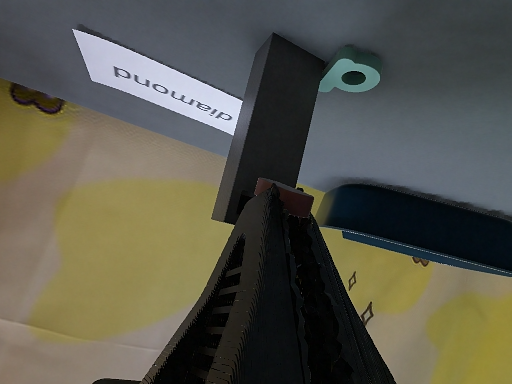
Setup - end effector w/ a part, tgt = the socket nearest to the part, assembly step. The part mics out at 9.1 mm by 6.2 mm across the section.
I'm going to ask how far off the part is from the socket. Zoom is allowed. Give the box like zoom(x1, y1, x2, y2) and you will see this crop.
zoom(190, 110, 330, 250)
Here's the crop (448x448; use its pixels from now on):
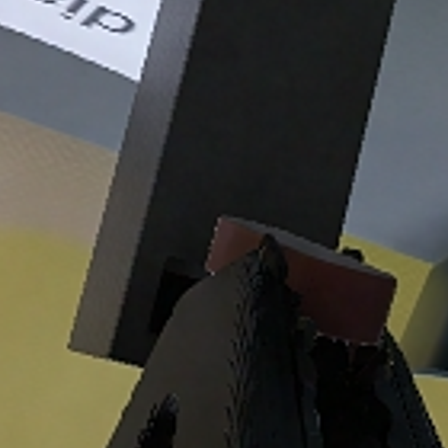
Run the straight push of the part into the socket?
Not yet. Swing the part's back end 12.7° up in the image and 4.1° farther from the camera, pivoting on its leading end. Roll it 4.4° clockwise, as seen from its back end. Move the part 0.73 cm down in the image and 0.43 cm farther from the camera. Then guide it straight in.
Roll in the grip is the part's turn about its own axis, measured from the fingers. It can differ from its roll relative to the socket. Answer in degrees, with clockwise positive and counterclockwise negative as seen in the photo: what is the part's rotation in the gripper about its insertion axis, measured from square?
-7.5°
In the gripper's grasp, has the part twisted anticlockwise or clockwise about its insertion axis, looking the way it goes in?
Anticlockwise
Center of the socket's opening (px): (202, 306)
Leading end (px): (237, 246)
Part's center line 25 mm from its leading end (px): (339, 297)
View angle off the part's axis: 23.5°
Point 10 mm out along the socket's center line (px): (232, 307)
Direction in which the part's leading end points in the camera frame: [-0.33, -0.20, 0.92]
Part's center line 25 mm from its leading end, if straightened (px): (359, 234)
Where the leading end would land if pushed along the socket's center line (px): (171, 252)
